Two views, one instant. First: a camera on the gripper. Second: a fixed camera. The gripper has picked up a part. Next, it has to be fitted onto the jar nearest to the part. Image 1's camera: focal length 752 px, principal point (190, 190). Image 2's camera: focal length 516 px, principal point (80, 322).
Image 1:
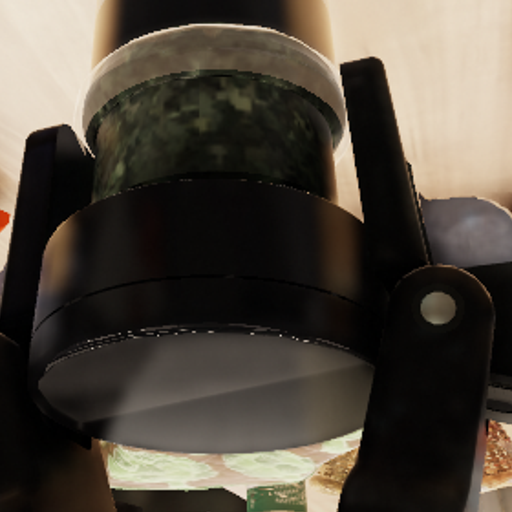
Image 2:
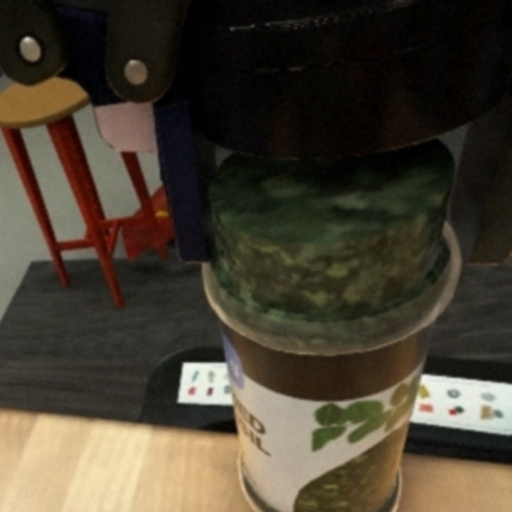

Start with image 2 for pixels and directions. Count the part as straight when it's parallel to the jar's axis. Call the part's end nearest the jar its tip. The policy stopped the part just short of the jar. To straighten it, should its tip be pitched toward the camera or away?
Its tip should be pitched away from the camera.
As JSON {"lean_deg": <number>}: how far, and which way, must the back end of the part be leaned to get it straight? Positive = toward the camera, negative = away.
{"lean_deg": 5}
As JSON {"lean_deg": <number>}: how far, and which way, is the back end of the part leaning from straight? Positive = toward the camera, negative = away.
{"lean_deg": -5}
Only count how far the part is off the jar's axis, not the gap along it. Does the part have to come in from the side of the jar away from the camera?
Yes
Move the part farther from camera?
No
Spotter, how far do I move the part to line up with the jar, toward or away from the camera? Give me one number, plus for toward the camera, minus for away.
+8.3 mm
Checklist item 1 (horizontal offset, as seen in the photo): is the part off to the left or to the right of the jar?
Right
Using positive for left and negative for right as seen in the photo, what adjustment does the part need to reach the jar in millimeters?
+2.0 mm
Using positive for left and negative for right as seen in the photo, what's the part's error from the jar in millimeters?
-2.0 mm
